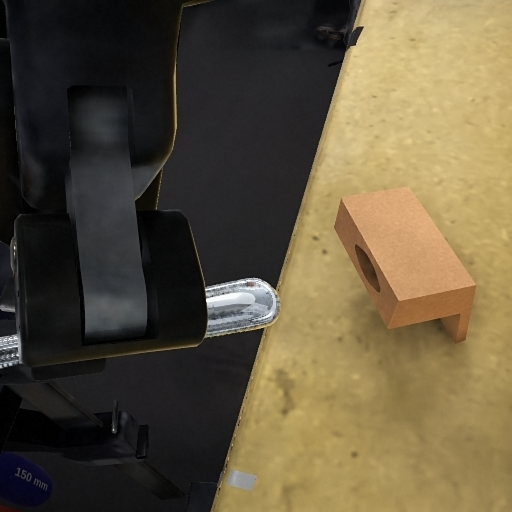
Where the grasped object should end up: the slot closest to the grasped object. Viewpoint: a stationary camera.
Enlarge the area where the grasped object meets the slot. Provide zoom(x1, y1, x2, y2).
zoom(160, 140, 440, 420)
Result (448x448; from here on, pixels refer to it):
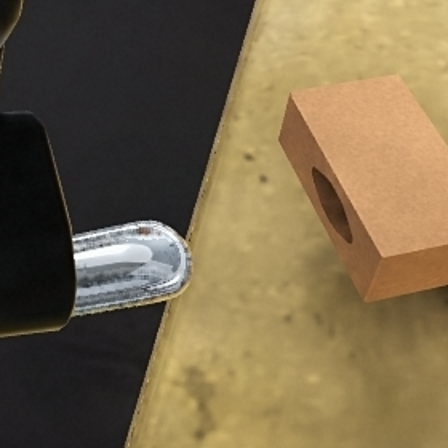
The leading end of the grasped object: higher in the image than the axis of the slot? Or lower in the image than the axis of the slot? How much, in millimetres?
Lower, 4 mm
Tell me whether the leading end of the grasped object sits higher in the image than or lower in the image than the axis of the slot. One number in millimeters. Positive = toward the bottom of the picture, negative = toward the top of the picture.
4
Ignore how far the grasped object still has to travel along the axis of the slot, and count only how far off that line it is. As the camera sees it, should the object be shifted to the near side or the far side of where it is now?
the near side
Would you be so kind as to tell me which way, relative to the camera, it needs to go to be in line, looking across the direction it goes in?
Toward the camera
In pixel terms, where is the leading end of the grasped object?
(190, 252)
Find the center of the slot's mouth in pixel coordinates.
(331, 204)
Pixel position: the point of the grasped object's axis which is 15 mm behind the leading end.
(123, 265)
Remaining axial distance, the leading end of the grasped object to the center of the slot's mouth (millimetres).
32 mm
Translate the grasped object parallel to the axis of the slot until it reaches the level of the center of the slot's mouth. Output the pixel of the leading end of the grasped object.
(325, 225)
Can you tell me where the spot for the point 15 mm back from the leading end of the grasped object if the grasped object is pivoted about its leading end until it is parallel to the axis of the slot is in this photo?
(123, 265)
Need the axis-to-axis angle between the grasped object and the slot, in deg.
0°
